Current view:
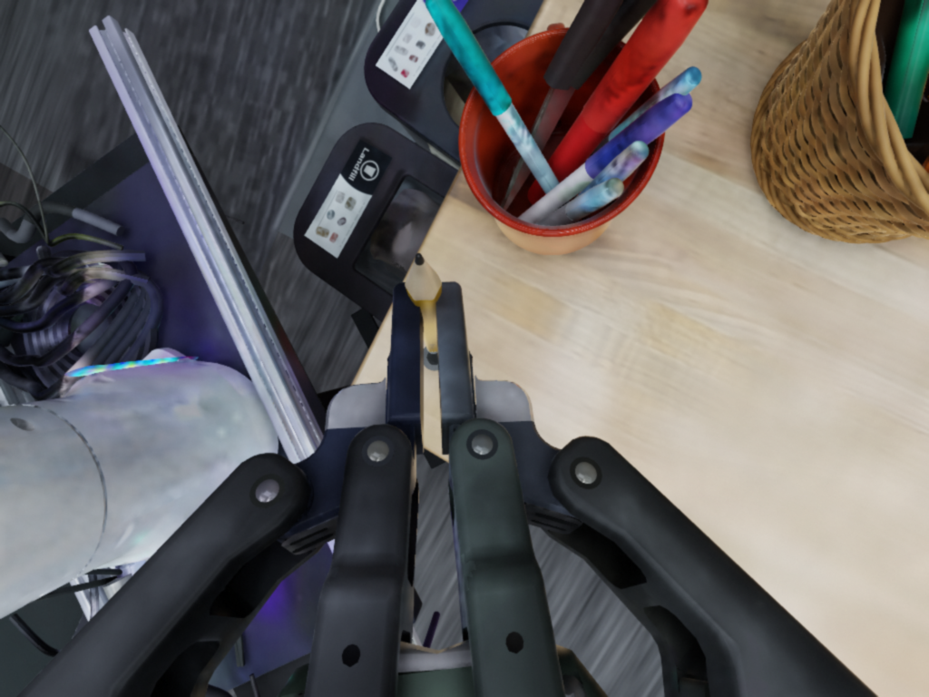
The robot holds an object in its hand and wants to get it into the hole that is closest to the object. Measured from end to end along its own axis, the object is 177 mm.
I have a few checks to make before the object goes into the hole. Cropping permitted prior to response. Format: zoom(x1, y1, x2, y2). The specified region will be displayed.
zoom(380, 290, 480, 390)
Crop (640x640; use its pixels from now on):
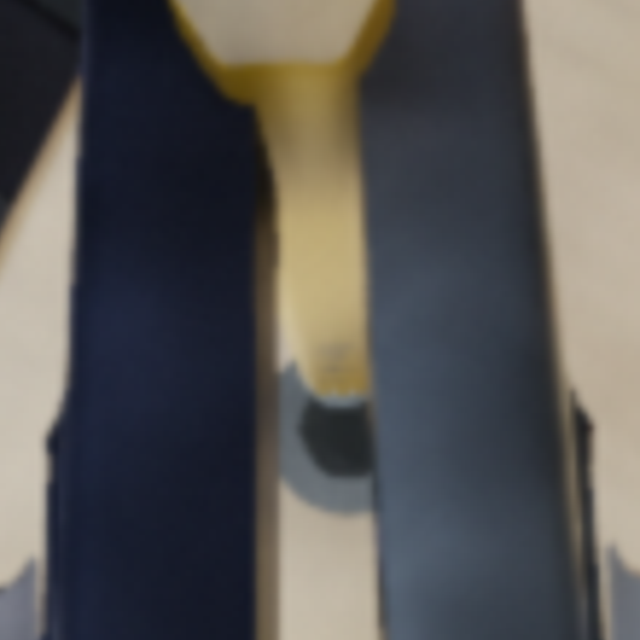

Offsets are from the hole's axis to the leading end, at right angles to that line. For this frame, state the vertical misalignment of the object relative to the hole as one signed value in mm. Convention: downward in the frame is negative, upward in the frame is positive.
+6 mm

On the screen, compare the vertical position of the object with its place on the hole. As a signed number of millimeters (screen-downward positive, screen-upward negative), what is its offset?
-6 mm

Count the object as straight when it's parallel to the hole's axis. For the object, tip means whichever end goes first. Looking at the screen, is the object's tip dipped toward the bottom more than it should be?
Yes

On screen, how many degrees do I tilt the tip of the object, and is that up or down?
8°, up

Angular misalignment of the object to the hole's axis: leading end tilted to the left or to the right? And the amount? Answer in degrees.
left, 13°

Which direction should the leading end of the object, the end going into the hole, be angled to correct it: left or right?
right

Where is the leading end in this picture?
x=343, y=365

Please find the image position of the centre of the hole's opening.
x=348, y=428

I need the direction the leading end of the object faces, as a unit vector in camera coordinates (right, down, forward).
[-0.06, 0.09, 0.99]

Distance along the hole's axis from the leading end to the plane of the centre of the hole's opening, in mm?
Unclear when looking along the axis: about 0 to 16 mm. A side view would help.

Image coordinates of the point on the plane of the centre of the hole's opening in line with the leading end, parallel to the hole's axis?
x=359, y=362

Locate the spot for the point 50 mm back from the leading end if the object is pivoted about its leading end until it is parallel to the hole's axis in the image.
x=172, y=397
